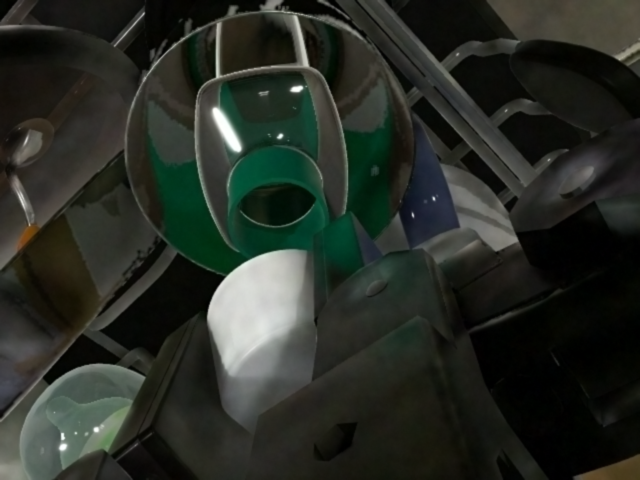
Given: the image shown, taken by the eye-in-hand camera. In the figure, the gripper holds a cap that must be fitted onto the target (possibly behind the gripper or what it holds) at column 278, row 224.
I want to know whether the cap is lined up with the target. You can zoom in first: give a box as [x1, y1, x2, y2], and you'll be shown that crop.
[110, 80, 480, 450]
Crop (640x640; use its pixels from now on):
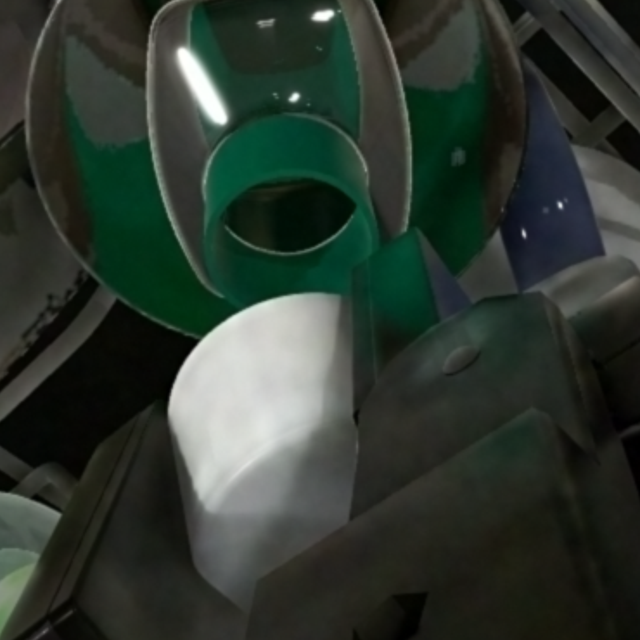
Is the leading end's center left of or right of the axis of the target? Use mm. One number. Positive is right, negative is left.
0
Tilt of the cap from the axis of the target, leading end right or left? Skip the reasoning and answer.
left
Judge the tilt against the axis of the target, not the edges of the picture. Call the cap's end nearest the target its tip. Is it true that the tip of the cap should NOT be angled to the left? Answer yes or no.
yes
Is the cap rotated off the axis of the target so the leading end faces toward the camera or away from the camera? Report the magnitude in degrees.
toward, 1°
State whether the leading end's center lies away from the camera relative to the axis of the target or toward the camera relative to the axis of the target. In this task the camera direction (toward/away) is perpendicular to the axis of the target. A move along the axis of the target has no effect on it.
toward
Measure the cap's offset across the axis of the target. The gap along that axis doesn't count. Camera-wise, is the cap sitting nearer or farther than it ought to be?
nearer
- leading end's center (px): (299, 404)
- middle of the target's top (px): (292, 249)
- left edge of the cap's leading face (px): (168, 427)
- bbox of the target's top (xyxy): [203, 170, 378, 324]
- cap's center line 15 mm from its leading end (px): (335, 515)
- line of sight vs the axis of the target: 28°
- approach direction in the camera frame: [-0.09, -0.49, 0.87]
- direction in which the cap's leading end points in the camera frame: [-0.23, -0.50, 0.84]
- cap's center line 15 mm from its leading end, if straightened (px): (308, 515)
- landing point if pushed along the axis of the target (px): (286, 225)
